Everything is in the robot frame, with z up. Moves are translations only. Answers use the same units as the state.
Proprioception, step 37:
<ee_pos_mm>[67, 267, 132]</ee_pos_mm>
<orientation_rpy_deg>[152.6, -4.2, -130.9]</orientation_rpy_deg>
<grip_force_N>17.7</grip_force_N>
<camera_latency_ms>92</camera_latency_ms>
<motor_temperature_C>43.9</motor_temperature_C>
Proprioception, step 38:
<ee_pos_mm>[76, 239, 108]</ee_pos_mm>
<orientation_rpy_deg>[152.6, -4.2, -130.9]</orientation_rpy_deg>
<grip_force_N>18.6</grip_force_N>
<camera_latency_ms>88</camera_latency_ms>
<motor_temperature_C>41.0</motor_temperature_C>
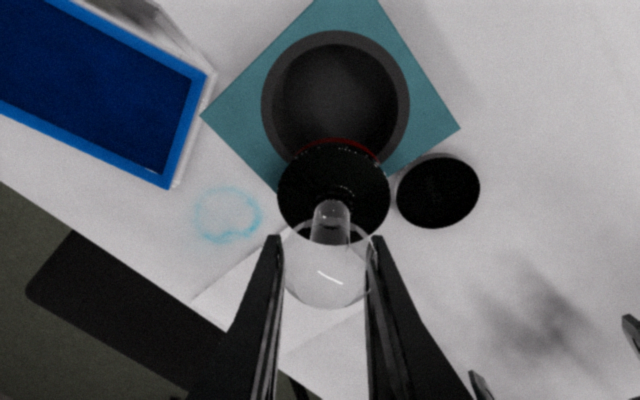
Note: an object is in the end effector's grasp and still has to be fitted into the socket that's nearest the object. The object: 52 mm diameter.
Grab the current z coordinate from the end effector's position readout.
108 mm

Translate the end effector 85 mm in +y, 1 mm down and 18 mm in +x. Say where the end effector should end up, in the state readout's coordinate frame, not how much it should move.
[94, 324, 107]
